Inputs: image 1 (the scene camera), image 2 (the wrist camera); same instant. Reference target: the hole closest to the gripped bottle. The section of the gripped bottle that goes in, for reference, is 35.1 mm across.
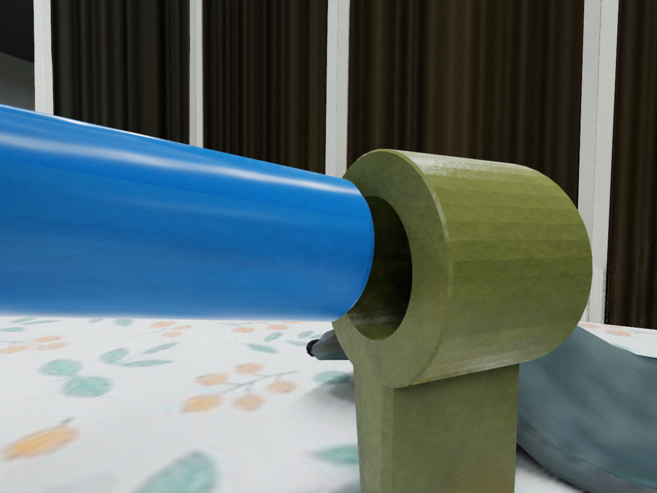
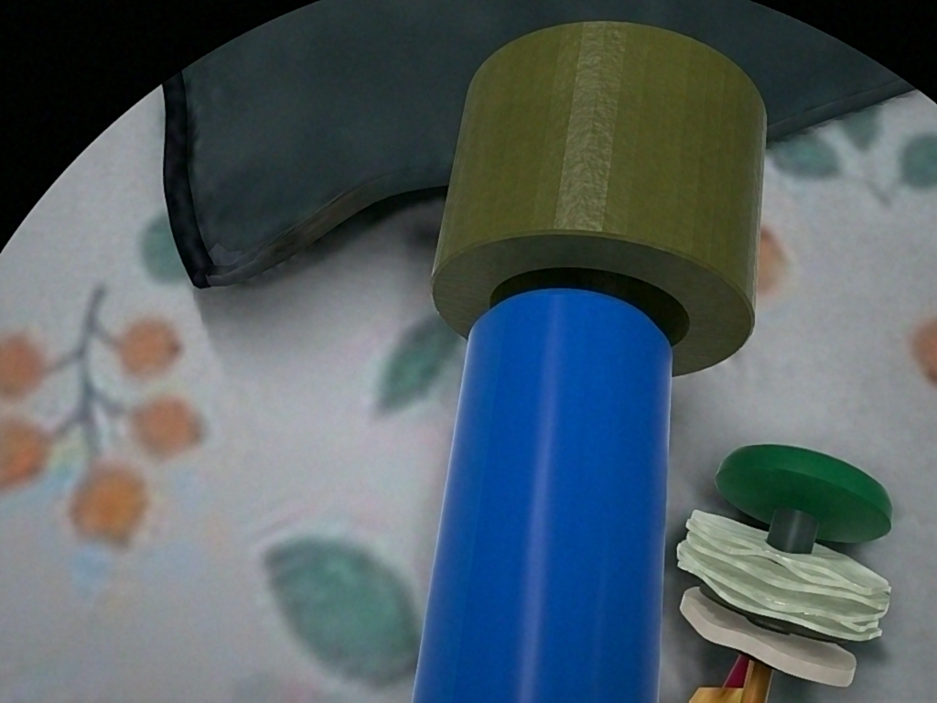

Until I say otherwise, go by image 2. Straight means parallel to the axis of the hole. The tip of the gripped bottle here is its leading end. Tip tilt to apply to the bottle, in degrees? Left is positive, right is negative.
-2°
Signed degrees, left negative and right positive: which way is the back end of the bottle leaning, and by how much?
+2°
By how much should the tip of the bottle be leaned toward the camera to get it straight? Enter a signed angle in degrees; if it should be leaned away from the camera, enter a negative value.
7°
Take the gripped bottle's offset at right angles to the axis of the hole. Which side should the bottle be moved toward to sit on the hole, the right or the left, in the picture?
right
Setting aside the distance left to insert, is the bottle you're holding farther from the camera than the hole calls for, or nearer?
Nearer
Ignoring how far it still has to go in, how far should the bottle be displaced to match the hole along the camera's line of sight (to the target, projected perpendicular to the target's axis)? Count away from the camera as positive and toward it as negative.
+4.1 mm
